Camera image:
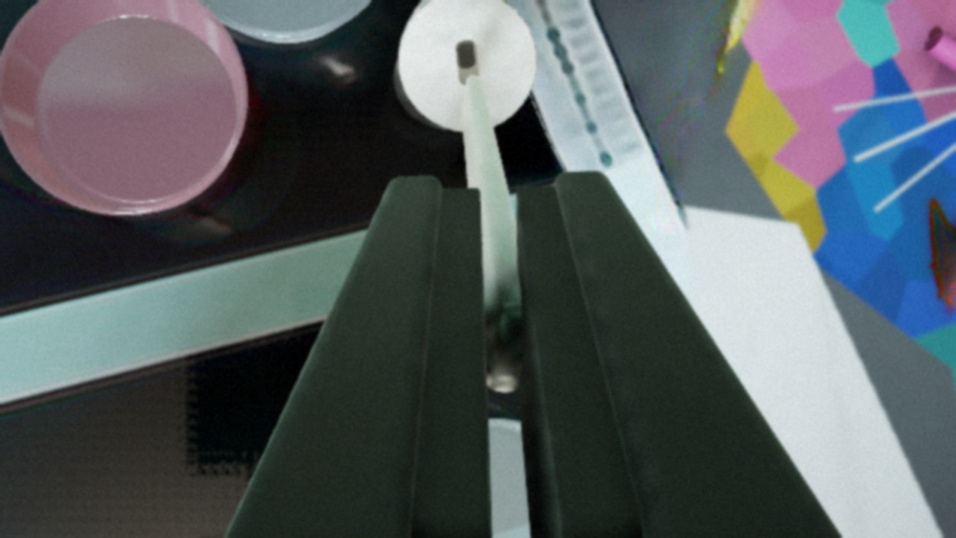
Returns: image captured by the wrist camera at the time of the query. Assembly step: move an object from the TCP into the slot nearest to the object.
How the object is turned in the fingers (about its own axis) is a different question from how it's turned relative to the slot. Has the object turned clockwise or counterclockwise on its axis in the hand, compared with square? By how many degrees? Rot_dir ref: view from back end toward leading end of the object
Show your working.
Across its leading end, its midline runs from x=463, y=95 to x=479, y=98
Square in the fingers, that would run from x=463, y=97 to x=479, y=96
So it's rolled about 12° clockwise
Answer: 12° clockwise
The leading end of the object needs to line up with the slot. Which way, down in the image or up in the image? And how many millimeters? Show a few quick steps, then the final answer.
Leading end at x=471, y=96, slot at x=467, y=62
Gap along the axis ≈ 24.3 mm
Pushed straight in, it lands at x=468, y=79
Its miss has a component of 16.2 px down in the image
Scale that way ≈ 4.78 px/mm
Offset = 16.2 / 4.78 = 3.4 mm
Answer: 3.4 mm up
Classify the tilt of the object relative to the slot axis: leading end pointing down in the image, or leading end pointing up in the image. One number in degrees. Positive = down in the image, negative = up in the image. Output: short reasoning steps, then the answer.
Leading end at x=471, y=96
50 mm back along its center line: x=481, y=161
If it were straight, that would be at x=481, y=153
The difference has a component of 7.5 px down in the image
At about 7.24 px/mm, that's 7.5 / 7.24 = 1.0 mm
Its back end leans asin(1.0 / 50) = 1° that way, so its leading end points up in the image
Answer: -1
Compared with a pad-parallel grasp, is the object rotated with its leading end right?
No
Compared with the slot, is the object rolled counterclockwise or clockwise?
Clockwise
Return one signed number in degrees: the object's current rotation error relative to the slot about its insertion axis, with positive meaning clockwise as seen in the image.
16
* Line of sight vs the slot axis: 7°
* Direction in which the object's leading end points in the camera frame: [-0.03, -0.35, 0.93]
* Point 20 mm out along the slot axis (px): x=470, y=75
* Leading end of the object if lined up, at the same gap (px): x=470, y=78
